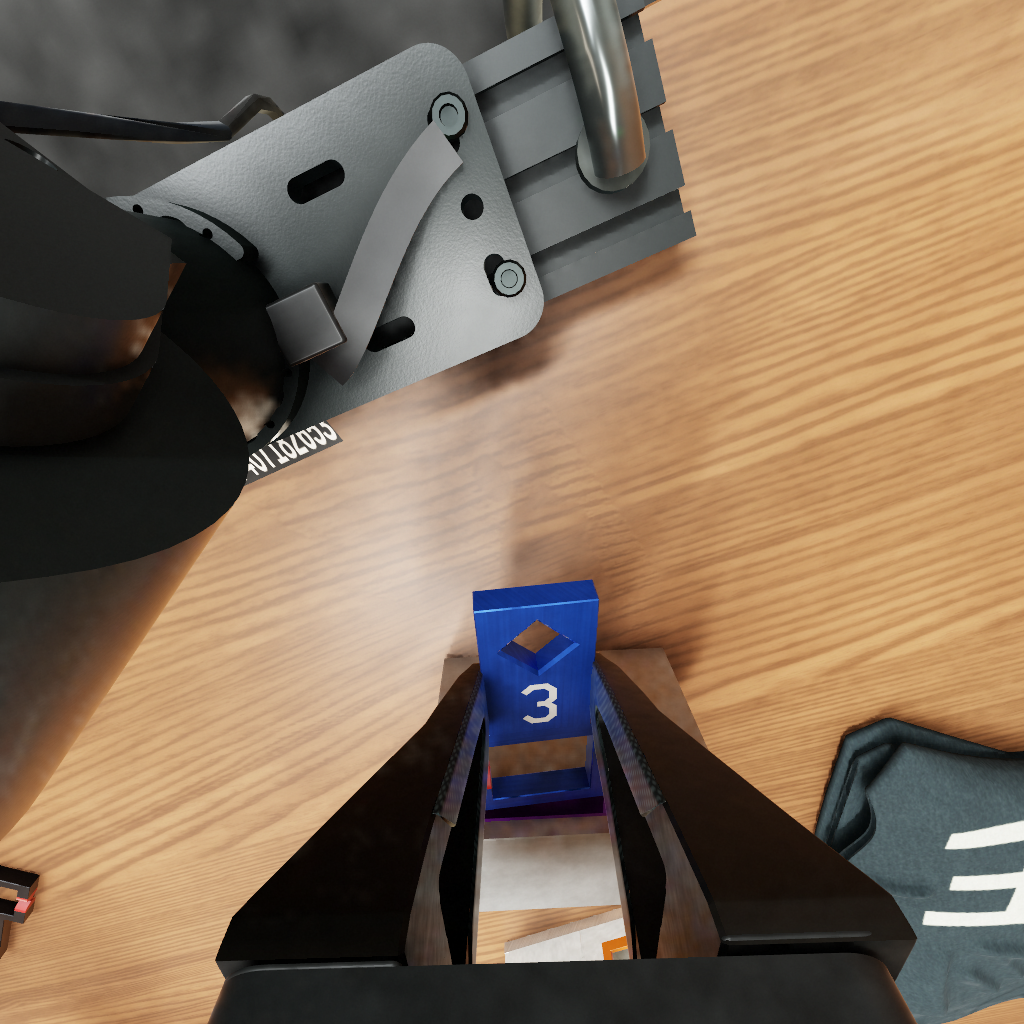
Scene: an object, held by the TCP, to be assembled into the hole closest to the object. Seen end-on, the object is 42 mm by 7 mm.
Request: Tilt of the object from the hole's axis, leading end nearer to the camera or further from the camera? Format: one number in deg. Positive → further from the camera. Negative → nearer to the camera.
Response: 9.5
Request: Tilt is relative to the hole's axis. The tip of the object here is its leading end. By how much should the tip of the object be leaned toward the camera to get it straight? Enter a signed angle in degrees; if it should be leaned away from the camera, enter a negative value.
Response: 9.5°
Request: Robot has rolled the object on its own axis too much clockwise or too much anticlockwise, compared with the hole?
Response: anticlockwise
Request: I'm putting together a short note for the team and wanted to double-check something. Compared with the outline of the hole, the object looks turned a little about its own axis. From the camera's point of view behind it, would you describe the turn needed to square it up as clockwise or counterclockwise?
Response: Clockwise
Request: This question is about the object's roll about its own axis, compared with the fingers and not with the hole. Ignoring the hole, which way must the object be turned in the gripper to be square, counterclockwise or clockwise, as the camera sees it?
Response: It must be turned clockwise in the gripper.
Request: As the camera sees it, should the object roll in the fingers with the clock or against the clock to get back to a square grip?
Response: with the clock
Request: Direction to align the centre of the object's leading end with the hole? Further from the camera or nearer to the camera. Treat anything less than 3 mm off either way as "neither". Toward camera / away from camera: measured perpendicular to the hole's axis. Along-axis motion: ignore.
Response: neither
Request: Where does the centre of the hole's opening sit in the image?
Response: (539, 804)
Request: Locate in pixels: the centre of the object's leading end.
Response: (540, 792)
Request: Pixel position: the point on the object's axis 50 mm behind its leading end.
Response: (537, 694)
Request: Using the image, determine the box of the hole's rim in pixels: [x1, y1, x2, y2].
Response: [473, 789, 608, 819]
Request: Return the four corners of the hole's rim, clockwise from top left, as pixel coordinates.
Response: (474, 796), (603, 789), (608, 812), (473, 819)
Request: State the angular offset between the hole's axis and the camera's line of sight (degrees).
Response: 35.4°
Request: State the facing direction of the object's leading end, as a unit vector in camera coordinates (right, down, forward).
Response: [0.05, 0.83, 0.56]
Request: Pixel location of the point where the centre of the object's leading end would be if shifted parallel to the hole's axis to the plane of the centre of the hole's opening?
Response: (540, 802)
